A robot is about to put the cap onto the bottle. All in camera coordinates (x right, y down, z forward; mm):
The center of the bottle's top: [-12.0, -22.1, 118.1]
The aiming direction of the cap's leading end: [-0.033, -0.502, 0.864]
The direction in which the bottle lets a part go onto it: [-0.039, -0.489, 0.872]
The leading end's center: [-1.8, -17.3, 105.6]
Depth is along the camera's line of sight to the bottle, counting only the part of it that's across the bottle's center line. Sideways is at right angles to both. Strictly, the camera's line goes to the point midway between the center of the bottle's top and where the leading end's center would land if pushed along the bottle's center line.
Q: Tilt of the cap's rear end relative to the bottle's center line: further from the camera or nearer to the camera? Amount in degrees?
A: 1 deg further
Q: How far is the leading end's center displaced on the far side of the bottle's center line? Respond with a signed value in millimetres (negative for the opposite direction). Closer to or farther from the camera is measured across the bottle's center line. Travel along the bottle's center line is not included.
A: -3
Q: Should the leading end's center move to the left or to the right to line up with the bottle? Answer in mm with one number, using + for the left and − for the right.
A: 9
